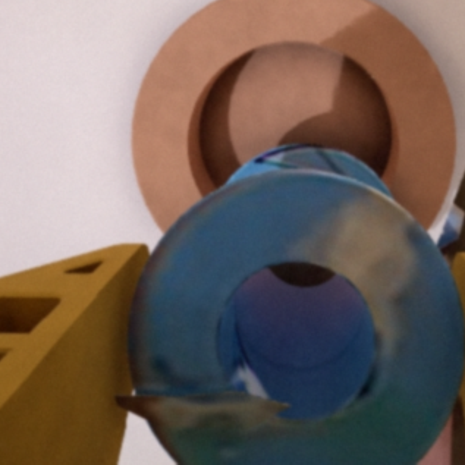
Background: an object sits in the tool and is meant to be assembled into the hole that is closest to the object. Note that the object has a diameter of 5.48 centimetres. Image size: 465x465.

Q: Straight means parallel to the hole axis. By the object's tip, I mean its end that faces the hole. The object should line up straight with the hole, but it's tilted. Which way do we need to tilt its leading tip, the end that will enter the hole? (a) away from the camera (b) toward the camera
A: b

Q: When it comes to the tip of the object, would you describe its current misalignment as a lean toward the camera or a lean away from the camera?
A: Away

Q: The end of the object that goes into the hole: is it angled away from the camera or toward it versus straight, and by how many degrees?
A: Away from the camera, 10°

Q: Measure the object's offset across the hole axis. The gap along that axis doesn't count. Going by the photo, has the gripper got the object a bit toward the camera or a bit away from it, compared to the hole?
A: A bit away from the camera, 25 mm.

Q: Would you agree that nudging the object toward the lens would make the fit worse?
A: No

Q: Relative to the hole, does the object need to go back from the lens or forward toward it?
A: Forward toward the lens, 25 mm.

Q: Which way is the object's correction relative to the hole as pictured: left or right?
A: Left
